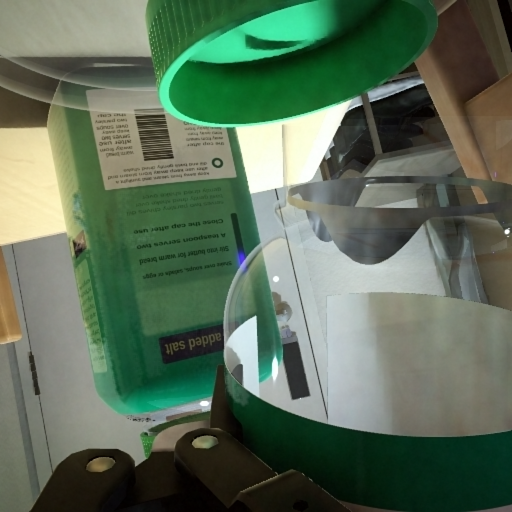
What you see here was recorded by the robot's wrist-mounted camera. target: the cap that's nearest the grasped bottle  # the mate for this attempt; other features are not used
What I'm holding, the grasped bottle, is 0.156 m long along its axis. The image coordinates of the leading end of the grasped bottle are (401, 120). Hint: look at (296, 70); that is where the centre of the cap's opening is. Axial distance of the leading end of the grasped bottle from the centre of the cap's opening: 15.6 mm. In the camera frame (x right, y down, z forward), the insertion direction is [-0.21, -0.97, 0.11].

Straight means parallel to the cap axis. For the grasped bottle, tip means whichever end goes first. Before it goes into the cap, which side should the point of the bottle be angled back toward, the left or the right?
It should be angled back toward the left.

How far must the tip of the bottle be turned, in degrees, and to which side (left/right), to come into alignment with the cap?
13.9 degrees, left

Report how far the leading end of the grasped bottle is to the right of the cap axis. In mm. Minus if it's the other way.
19

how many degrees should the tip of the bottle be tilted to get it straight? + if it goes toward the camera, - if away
-17.8°

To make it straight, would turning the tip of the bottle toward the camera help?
No
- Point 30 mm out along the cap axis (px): (328, 205)
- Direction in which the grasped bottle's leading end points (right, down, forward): [-0.04, -0.97, -0.24]
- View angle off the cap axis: 68.0°
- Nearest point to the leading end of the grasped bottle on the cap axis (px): (312, 139)
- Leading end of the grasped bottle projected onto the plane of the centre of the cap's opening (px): (384, 51)
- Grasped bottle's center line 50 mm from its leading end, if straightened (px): (461, 355)
